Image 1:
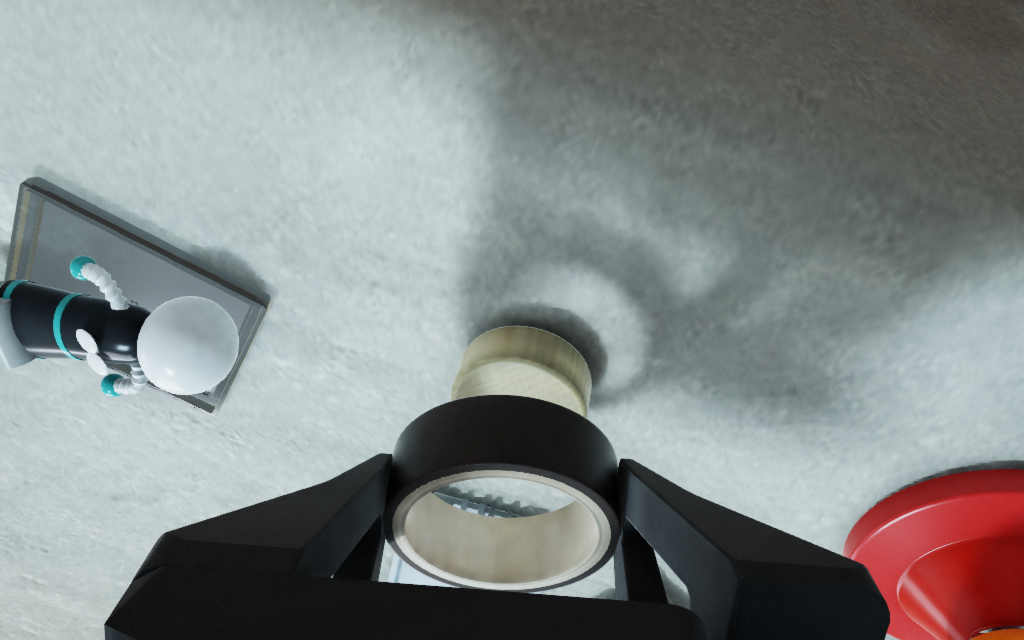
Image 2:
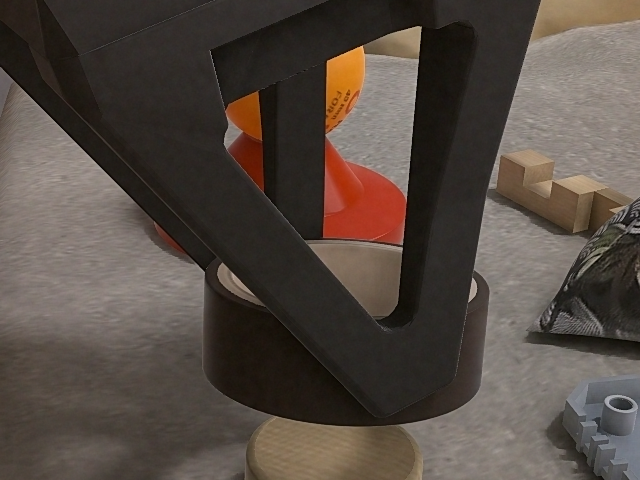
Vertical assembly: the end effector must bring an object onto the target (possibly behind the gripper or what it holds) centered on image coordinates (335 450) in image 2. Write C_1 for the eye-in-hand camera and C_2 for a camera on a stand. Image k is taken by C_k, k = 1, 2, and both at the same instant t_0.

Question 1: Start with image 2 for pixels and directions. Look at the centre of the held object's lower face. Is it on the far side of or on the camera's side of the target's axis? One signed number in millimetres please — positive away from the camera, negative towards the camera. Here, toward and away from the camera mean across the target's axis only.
0

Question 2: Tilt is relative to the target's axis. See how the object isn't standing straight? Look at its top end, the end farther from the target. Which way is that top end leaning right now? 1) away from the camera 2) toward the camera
1

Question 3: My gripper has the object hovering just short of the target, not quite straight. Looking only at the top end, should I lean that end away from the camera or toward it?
Toward the camera.
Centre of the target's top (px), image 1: (517, 410)
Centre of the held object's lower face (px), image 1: (504, 467)
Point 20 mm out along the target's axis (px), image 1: (501, 476)
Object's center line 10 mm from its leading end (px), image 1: (502, 506)
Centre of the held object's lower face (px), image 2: (341, 368)
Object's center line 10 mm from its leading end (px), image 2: (344, 315)
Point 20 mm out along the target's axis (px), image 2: (341, 354)
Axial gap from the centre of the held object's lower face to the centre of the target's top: 17 mm
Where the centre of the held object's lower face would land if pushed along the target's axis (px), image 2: (335, 449)
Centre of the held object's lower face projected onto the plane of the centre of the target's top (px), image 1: (518, 411)

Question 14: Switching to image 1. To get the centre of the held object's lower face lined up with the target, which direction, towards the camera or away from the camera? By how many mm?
0 mm

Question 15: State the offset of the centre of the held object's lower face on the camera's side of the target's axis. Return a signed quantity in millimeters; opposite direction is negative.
0
